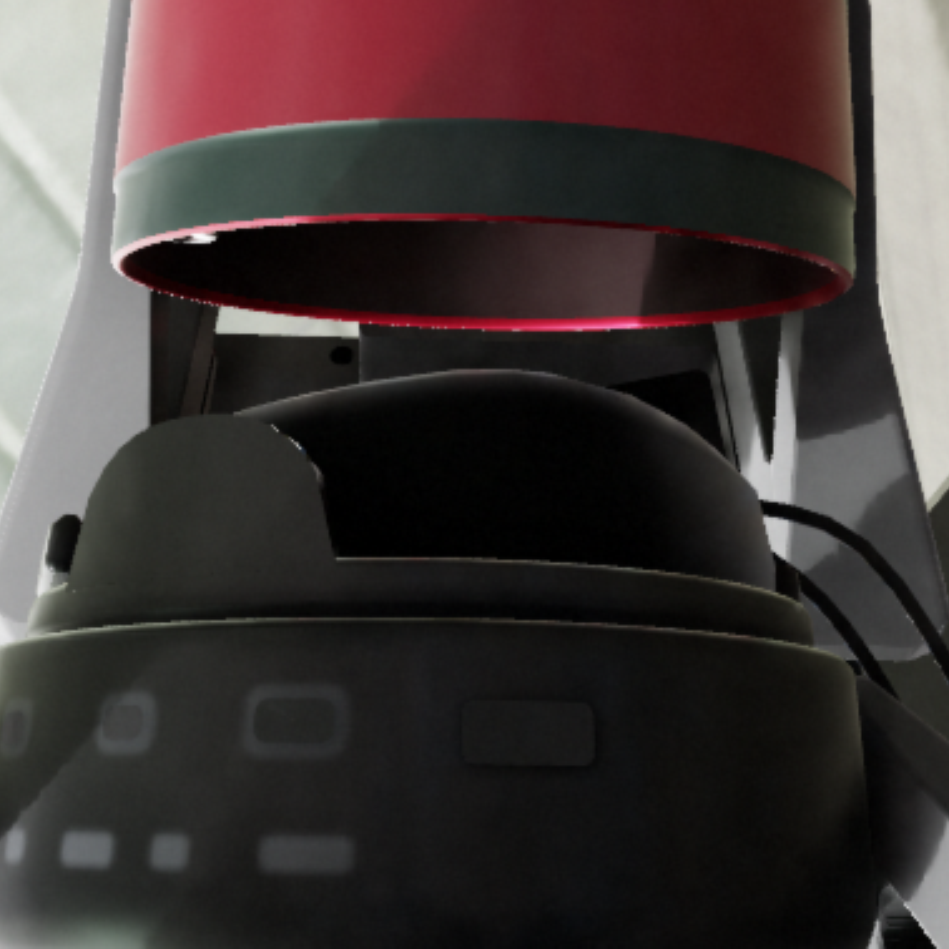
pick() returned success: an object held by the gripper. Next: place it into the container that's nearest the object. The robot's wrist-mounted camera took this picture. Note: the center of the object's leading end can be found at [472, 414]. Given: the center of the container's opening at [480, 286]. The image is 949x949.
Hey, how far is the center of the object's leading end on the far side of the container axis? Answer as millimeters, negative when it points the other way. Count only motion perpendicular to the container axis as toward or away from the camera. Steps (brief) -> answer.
Leading end at [472, 414], container at [480, 286]
Gap along the axis ≈ 11.4 mm
Pushed straight in, it lands at [475, 286]
Its miss has a component of 0.5 px toward the camera
Scale that way ≈ 1.6 px/mm
Offset = 0.5 / 1.6 = 0.3 mm
Final answer: -0.3
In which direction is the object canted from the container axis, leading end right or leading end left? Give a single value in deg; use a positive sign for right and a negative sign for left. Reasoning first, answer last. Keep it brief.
Leading end at [472, 414]
30 mm back along its center line: [469, 794]
If it were straight, that would be at [462, 785]
The difference has a component of 7.5 px right
At about 12.47 px/mm, that's 7.5 / 12.47 = 0.6 mm
Its rear end leans asin(0.6 / 30) = 1° that way, so its leading end points left
Final answer: -1
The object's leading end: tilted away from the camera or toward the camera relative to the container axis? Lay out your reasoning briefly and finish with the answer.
If it were straight, the object would be seen about 87° from end-on
It's seen about 75° from end-on
Its rear end leans 87 - 75 = 12° toward the camera, so its leading end points away from the camera
Final answer: away
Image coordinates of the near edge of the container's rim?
[483, 218]
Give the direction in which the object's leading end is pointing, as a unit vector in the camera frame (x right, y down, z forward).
[0.01, -0.89, 0.46]
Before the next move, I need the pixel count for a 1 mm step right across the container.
11.0
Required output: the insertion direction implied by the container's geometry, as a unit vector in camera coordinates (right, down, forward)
[0.03, -0.97, 0.25]
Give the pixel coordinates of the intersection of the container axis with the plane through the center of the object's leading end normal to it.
[477, 415]
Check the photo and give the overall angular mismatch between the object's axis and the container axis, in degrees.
13°
